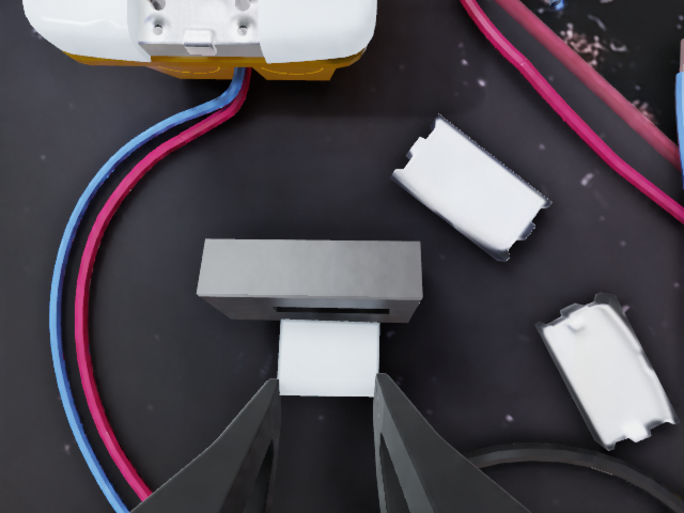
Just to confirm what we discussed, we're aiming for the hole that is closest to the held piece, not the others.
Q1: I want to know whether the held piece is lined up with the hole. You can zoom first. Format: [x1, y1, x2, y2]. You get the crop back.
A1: [250, 260, 460, 470]
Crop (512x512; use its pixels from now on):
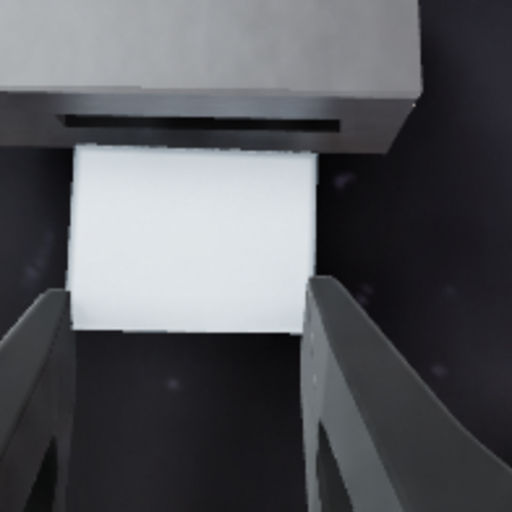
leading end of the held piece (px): (196, 149)
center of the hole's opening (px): (199, 123)
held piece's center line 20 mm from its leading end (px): (189, 329)
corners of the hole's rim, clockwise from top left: (53, 114), (344, 119), (340, 132), (64, 126)
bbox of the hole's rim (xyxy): [53, 114, 344, 132]
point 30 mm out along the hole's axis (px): (188, 422)
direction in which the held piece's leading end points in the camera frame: [0.04, -0.99, 0.14]
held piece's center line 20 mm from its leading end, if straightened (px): (189, 333)
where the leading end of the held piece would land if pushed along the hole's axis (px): (197, 135)

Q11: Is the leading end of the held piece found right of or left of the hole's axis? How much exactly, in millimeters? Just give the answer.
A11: left, 0.2 mm

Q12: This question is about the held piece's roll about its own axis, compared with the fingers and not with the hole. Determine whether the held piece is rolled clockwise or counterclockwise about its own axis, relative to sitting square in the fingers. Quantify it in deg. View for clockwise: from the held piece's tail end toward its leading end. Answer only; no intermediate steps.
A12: clockwise, 5°

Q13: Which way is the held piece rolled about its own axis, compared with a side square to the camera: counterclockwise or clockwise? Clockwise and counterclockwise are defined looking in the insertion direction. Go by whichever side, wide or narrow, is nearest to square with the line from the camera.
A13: clockwise

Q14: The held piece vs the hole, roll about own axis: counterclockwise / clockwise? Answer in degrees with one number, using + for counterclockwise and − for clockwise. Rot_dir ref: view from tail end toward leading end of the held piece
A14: -9

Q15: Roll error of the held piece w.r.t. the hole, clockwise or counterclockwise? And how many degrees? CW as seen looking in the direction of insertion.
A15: clockwise, 9°

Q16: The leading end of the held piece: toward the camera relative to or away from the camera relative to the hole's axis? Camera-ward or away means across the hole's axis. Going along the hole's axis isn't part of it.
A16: away

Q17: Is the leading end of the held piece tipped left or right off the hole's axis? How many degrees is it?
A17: 0°

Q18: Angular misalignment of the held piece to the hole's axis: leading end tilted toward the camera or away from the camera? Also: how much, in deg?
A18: toward, 13°

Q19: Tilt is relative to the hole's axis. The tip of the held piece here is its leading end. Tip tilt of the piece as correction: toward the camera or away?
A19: As correction, the tip should be tilted 13° away from the camera.
